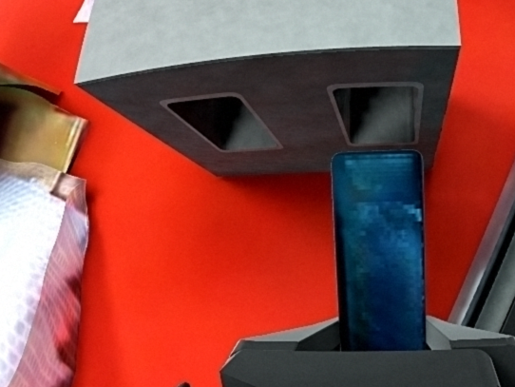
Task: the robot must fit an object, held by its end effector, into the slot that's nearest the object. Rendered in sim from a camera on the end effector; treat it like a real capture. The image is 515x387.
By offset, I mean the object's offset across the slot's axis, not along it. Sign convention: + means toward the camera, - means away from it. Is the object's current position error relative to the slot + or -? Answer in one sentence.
The error is +.
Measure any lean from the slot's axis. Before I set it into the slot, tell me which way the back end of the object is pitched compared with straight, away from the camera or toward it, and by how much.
Away from the camera by 15°
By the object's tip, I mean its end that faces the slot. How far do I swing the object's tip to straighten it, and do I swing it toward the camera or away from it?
15°, away from the camera
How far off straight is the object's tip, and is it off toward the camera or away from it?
15°, toward the camera
